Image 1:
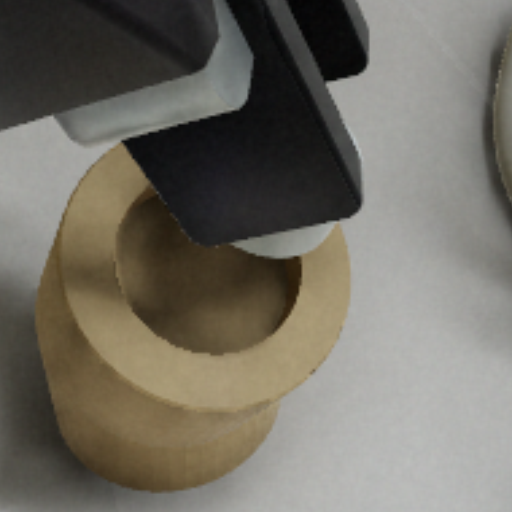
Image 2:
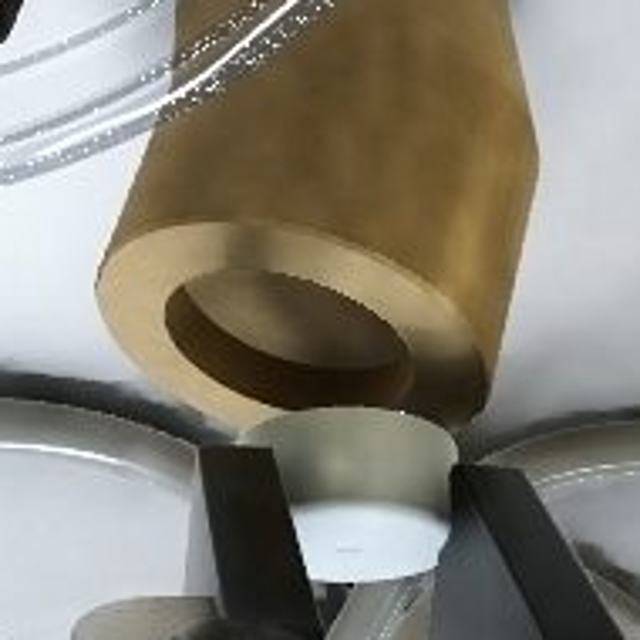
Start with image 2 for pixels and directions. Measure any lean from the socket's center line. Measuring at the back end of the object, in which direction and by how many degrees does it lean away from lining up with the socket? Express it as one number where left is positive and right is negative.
-16°

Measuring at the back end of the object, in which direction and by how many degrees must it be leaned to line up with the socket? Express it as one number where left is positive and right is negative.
+16°

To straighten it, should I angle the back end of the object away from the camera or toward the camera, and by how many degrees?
Toward the camera, 4 degrees

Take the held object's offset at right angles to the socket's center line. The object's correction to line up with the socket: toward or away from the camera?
Toward

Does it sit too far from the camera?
Yes.

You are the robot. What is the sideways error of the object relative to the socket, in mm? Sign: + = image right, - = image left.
+8.4 mm
